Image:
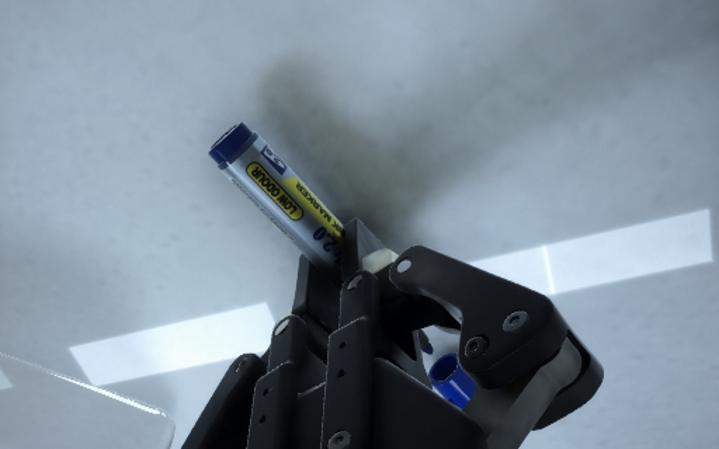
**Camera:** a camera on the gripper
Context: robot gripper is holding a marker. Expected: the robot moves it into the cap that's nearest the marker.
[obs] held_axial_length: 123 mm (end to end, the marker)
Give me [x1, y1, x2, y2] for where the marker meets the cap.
[370, 299, 520, 449]
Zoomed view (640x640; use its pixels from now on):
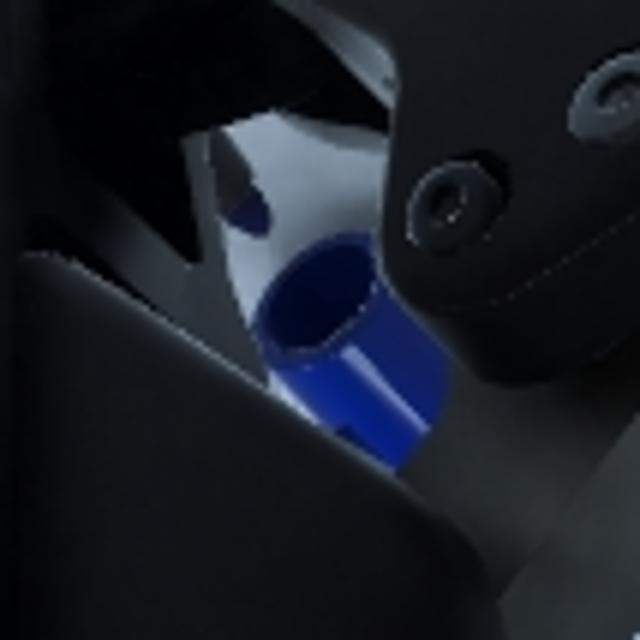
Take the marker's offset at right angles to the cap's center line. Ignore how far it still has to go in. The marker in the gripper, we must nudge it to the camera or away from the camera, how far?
Away from the camera, 2 mm.
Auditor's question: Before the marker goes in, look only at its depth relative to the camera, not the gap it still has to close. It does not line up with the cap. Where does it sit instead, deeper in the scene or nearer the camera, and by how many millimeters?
Nearer the camera, 2 mm
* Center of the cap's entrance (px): (319, 297)
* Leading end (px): (267, 232)
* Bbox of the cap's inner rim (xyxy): [265, 244, 375, 351]
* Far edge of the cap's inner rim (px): (294, 269)
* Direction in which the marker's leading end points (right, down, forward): [0.63, 0.69, 0.36]
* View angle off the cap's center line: 57 degrees
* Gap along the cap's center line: 11 mm
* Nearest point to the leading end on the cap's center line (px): (255, 226)
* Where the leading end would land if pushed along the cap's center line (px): (331, 303)
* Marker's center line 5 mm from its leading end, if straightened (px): (237, 199)
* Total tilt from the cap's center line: 5 degrees
